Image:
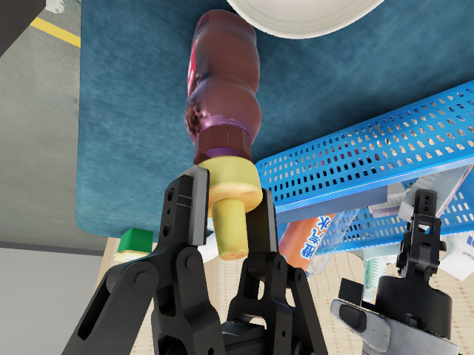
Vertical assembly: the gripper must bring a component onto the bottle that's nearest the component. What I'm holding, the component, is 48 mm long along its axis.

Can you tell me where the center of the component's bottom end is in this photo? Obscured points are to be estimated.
(223, 175)
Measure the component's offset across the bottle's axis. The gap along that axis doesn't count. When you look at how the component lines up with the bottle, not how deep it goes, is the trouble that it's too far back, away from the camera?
Yes
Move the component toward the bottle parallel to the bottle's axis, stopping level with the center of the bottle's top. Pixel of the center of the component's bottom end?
(223, 168)
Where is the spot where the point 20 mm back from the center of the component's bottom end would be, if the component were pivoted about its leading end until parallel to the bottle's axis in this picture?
(223, 206)
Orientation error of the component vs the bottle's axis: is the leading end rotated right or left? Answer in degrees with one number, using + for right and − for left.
-6.4
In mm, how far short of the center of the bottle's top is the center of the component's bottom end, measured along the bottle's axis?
5.1 mm
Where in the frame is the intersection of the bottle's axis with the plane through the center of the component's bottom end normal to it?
(223, 171)
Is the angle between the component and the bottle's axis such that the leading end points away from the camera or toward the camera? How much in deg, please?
0.7 degrees away
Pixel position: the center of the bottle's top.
(223, 164)
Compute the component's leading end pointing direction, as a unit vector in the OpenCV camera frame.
[-0.14, -0.84, 0.53]
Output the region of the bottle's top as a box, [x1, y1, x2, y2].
[193, 145, 252, 179]
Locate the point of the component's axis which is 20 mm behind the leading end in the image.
(227, 205)
